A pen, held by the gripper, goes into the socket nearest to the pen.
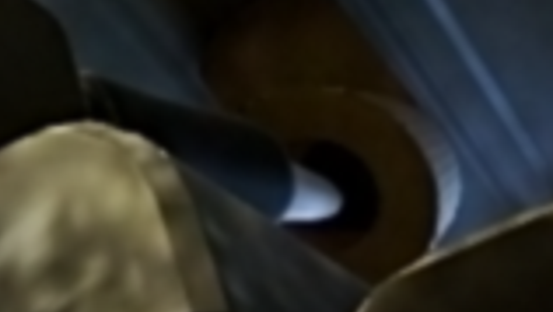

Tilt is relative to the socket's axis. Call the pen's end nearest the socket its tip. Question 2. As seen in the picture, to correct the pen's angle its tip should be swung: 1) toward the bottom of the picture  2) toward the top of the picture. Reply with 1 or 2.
2

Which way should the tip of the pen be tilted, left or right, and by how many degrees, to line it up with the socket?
Left, 14 degrees

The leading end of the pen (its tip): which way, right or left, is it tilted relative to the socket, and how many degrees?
Right, 14°

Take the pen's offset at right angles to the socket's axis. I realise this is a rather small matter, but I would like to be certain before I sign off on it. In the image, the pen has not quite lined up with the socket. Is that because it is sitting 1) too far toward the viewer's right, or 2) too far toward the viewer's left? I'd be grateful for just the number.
1
